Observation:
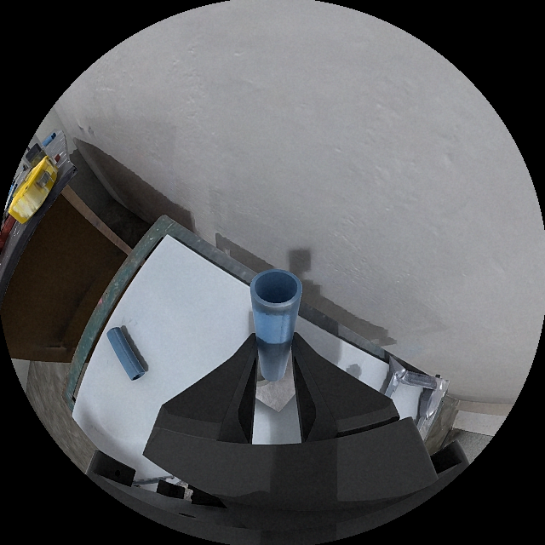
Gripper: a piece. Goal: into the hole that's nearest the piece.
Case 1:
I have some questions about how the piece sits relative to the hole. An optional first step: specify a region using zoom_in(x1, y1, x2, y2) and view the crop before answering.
zoom_in(220, 320, 340, 440)
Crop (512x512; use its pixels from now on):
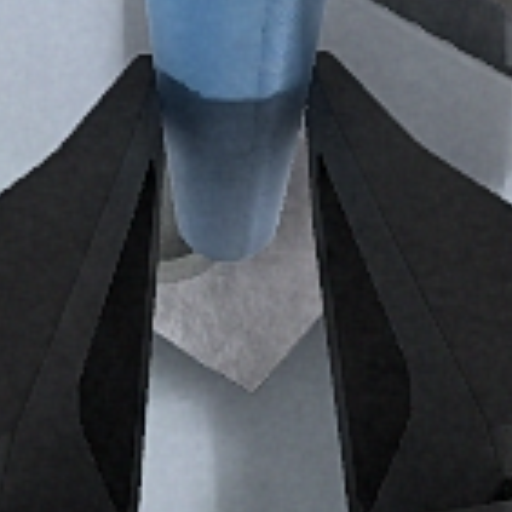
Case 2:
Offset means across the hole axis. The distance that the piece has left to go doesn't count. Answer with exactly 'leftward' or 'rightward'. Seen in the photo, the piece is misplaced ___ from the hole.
rightward
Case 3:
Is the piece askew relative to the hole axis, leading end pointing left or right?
Right
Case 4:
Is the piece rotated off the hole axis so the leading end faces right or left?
Right
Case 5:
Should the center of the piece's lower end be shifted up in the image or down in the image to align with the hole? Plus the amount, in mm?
0.8 mm down
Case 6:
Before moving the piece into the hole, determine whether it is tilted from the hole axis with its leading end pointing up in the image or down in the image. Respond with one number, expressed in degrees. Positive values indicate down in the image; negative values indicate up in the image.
27
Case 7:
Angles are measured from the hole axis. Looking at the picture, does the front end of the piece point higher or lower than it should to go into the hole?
lower
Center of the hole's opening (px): (162, 213)
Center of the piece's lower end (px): (227, 214)
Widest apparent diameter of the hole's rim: 125 px
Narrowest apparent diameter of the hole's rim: 117 px
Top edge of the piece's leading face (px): (227, 168)
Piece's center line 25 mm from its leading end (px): (229, 176)
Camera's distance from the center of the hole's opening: 18.7 cm
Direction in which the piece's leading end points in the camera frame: [-0.01, 0.73, 0.68]
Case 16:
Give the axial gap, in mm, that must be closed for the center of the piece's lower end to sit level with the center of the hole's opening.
Can't tell exactly from nearly end-on: roughly 0 to 13 mm. A look from the side would settle it.
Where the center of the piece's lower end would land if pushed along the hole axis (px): (225, 210)
